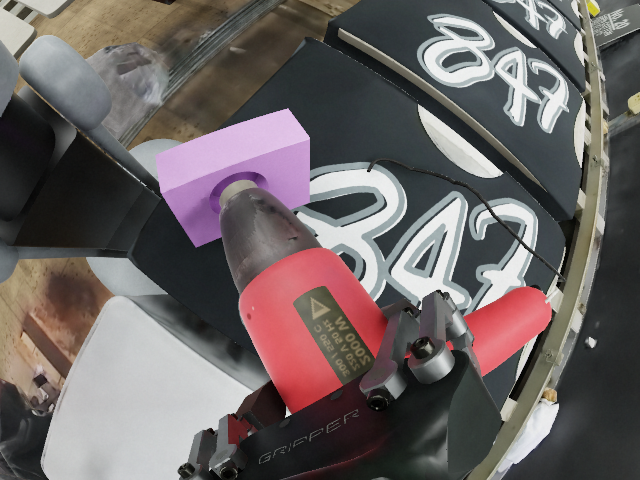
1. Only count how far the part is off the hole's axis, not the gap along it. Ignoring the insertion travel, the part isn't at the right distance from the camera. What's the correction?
Move it farther from the camera.
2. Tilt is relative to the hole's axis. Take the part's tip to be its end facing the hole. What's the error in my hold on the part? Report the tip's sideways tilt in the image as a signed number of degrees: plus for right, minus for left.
-4.7°
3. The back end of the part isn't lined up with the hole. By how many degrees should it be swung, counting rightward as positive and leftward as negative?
-4.7°
